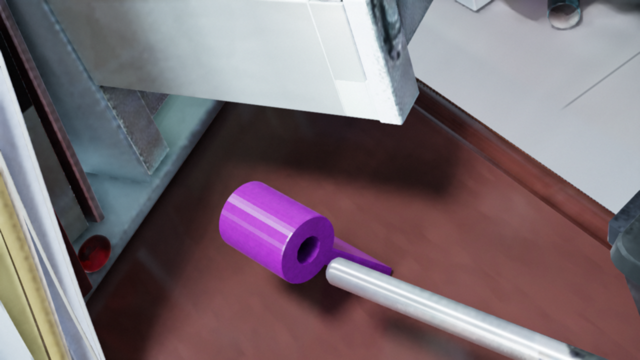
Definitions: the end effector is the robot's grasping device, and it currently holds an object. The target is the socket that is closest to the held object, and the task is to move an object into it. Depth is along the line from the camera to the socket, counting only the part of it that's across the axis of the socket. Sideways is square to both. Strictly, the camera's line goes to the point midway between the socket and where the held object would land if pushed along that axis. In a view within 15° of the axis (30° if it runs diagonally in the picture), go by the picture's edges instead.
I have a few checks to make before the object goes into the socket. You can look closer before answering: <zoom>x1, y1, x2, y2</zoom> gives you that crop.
<zoom>290, 190, 460, 360</zoom>
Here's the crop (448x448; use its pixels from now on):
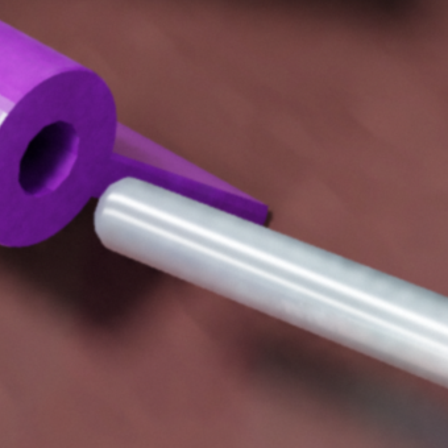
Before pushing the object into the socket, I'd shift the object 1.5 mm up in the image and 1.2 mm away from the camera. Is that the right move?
Not yet. Swing the object's back end 7.0° down in the image and 4.2° away from the camera, pivoting on its leading end. Then make that move, and push it straight in.
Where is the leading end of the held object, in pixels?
(111, 208)
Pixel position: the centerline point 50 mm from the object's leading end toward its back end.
(423, 332)
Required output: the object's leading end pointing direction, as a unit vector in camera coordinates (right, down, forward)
[-0.72, -0.23, 0.66]
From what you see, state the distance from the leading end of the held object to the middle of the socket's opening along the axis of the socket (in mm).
13.5 mm
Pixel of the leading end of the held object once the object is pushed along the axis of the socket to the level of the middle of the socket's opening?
(38, 166)
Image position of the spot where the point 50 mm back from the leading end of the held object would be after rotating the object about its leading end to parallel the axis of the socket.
(413, 387)
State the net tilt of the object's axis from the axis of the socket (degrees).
8.2°
